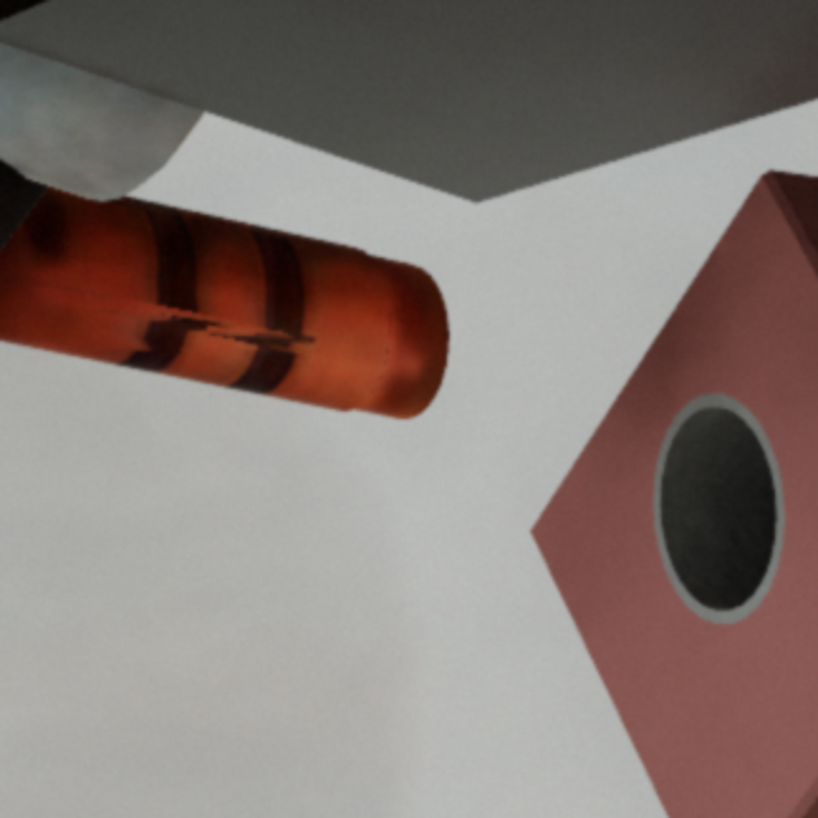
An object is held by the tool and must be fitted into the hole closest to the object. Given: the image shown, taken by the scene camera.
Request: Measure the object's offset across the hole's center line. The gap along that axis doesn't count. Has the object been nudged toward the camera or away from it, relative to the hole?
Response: Away from it
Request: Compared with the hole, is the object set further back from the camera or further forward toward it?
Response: Further back
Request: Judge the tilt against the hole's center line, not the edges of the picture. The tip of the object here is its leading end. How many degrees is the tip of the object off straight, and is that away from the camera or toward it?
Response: 5°, toward the camera
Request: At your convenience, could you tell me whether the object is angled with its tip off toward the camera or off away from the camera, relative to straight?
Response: Toward
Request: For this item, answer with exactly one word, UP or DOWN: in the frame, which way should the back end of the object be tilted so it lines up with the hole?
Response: DOWN
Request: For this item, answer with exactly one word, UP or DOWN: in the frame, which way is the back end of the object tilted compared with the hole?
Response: UP
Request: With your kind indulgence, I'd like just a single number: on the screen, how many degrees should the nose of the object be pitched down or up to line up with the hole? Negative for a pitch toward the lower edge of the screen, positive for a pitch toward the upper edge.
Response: +5°
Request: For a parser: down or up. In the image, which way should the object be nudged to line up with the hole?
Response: down
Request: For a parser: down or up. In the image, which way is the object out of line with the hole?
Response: up
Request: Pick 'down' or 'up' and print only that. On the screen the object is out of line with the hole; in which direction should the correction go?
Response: down
